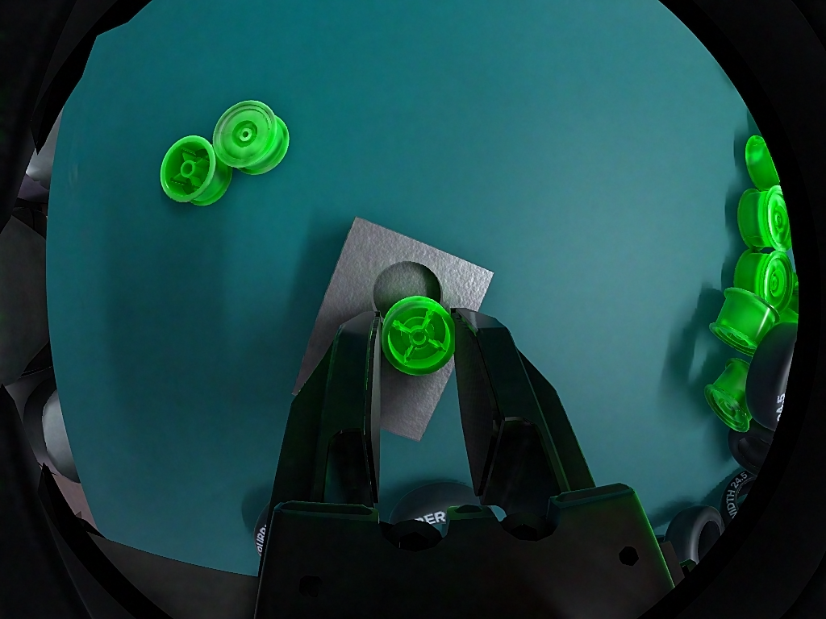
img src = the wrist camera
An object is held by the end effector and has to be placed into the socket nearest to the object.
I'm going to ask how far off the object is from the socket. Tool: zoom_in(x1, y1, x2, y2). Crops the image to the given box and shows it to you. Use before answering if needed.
zoom_in(330, 210, 560, 440)
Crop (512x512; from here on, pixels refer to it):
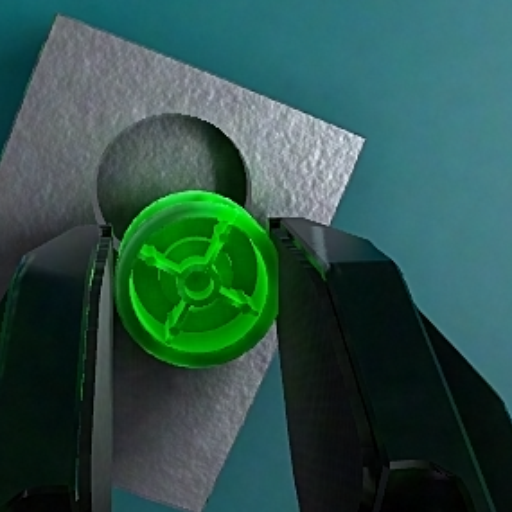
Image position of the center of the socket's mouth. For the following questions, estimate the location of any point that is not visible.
[171, 194]
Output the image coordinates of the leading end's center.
[193, 267]
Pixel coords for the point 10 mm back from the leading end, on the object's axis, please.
[198, 282]
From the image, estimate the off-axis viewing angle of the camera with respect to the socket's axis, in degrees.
7 deg
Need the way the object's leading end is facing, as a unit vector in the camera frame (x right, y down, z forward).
[-0.04, -0.14, 0.99]
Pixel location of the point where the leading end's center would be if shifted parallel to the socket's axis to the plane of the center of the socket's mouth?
[193, 261]
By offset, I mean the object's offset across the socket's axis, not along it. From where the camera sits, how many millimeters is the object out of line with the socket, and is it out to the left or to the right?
3 mm, to the right
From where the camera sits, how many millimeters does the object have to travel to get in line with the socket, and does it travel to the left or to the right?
3 mm, to the left
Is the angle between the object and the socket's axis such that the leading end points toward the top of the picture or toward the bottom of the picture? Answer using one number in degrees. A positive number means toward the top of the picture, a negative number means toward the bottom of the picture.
-1
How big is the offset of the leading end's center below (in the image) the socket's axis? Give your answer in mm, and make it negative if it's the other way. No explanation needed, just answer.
+9
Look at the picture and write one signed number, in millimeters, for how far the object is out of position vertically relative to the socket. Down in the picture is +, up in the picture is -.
+9 mm
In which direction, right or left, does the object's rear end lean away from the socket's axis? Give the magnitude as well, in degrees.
Right, 1 deg
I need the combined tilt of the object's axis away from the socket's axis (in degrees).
2 deg
